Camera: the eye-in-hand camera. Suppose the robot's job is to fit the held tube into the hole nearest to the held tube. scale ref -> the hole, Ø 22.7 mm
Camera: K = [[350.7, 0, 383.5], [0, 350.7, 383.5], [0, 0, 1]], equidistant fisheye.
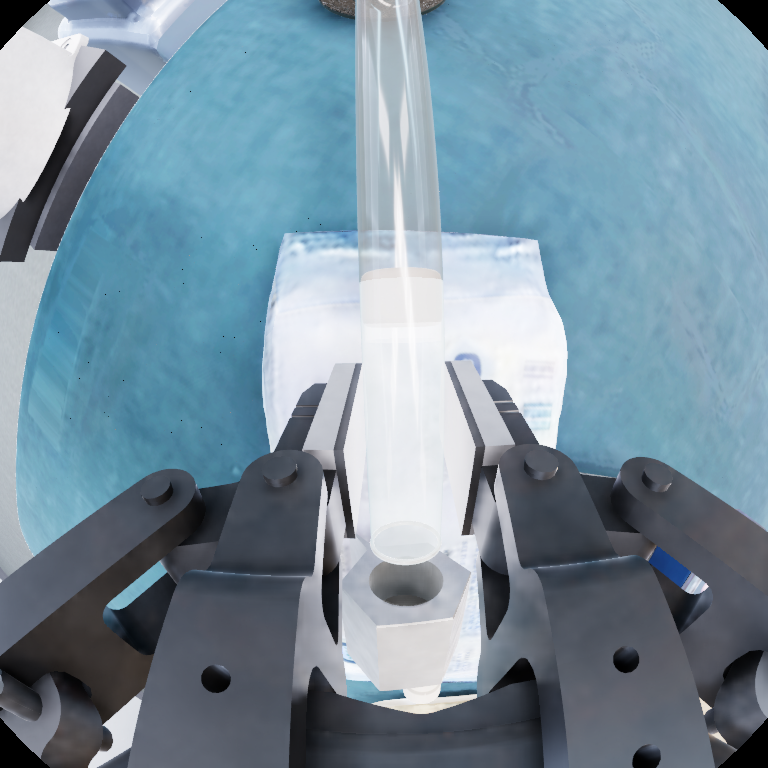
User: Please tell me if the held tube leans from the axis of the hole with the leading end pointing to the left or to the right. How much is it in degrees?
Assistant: Right, 1 deg
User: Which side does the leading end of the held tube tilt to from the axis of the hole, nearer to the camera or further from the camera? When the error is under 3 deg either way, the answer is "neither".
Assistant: neither
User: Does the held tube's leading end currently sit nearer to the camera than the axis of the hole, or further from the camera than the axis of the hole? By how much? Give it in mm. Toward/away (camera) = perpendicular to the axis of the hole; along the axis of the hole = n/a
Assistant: Further, 2.0 mm
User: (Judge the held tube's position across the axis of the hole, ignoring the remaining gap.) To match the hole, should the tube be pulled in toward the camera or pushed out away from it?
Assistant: Pulled in
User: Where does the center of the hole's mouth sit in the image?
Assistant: (406, 579)
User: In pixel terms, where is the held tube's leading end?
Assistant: (405, 543)
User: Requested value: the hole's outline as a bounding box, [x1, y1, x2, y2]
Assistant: [368, 556, 443, 606]
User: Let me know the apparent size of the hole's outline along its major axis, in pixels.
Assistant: 75 px
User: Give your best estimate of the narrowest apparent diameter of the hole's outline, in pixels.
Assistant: 50 px
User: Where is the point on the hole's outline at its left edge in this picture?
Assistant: (368, 578)
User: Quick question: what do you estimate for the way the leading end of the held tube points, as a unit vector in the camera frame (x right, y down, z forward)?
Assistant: [0.03, 0.98, 0.19]
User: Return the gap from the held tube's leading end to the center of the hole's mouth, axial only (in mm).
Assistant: 13.3 mm
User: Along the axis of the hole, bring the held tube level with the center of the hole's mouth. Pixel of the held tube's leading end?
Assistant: (405, 575)
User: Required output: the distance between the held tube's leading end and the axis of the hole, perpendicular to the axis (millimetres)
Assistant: 2.1 mm
